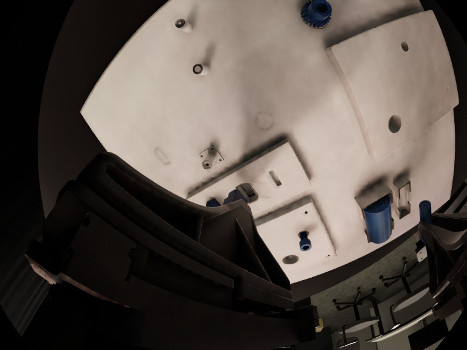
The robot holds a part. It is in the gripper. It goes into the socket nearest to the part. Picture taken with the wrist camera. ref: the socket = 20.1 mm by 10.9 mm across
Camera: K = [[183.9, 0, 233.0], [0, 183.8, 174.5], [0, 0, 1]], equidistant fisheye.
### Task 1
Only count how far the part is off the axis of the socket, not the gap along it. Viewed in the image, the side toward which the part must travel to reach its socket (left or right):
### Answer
Right
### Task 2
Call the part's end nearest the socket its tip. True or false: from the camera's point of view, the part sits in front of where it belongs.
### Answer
True
